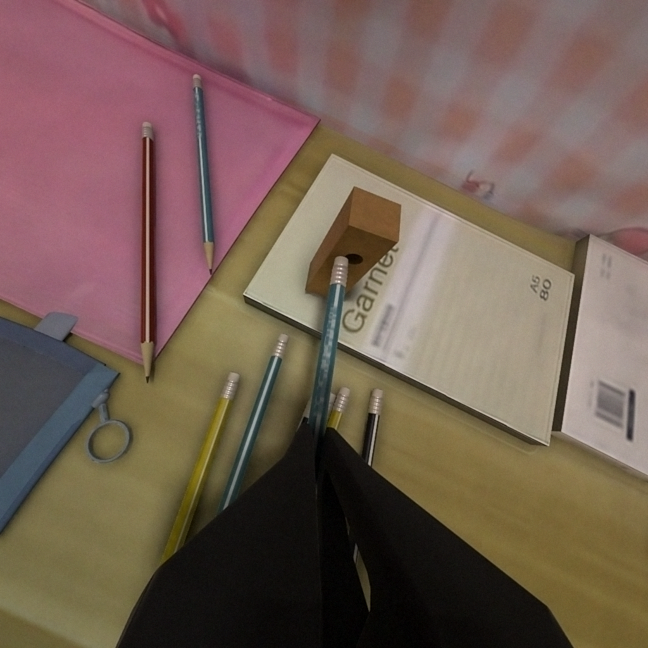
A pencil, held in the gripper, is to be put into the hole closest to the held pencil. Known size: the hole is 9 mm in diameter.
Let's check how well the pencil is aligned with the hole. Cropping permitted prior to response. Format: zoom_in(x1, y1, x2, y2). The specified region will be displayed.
zoom_in(300, 230, 400, 330)
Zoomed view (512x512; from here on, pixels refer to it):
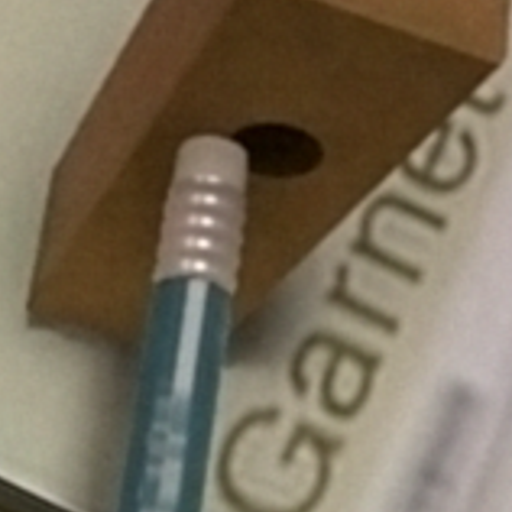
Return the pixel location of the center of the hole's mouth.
(275, 151)
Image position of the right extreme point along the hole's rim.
(323, 157)
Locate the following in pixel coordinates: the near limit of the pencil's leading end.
(216, 130)
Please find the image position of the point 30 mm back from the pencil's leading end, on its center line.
(169, 447)
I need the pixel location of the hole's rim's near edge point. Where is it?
(279, 122)
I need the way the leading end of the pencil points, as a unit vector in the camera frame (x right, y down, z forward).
[0.15, -0.93, 0.34]
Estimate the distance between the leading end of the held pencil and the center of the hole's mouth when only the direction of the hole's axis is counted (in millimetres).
0.5 mm
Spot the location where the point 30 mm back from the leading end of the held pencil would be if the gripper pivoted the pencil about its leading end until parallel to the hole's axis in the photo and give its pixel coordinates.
(170, 447)
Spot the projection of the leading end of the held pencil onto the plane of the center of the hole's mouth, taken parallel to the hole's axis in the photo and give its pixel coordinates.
(214, 146)
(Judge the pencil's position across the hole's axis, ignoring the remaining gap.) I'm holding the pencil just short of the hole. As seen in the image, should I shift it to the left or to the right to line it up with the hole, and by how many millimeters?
To the right, 5.6 mm
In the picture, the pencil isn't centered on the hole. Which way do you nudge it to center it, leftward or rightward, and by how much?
Rightward, 5.6 mm
